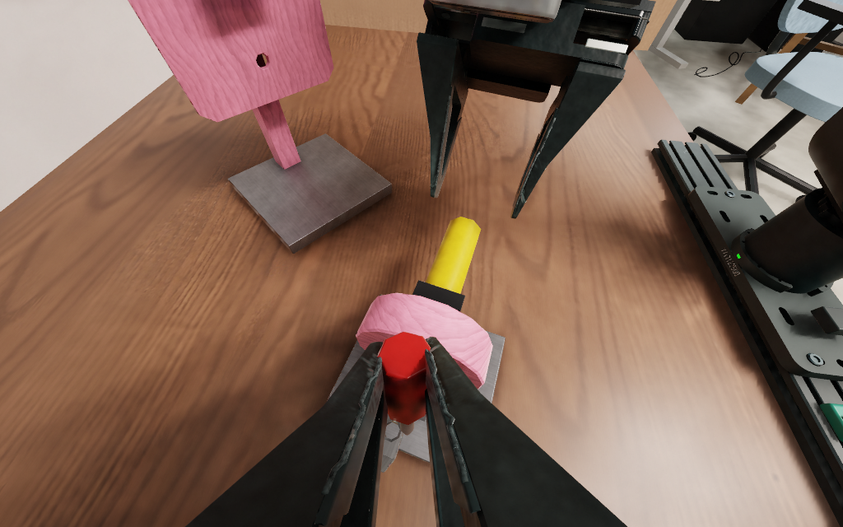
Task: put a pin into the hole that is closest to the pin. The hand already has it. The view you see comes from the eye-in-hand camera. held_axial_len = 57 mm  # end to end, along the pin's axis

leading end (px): (407, 432)
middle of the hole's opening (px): (391, 429)
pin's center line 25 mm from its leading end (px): (406, 404)
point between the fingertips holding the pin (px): (406, 353)
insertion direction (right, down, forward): [-0.03, 0.56, 0.83]
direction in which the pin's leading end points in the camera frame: [-0.02, 0.76, 0.65]

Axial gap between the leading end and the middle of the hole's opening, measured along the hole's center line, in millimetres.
Unclear when looking along the axis: probably 8 to 25 mm. A side view would help.
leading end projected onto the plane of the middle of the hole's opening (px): (407, 434)
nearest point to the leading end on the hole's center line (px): (389, 426)
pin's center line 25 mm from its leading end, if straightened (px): (406, 426)

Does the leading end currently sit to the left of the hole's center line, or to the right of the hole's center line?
right

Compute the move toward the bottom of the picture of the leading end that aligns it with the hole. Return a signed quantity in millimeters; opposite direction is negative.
-2.1

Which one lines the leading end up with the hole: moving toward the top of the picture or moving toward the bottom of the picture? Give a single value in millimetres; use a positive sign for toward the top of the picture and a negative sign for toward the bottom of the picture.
2.1

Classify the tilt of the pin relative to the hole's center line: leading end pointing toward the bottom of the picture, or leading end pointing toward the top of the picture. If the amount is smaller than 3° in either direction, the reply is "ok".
down

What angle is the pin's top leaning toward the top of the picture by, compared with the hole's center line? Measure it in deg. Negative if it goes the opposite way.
16
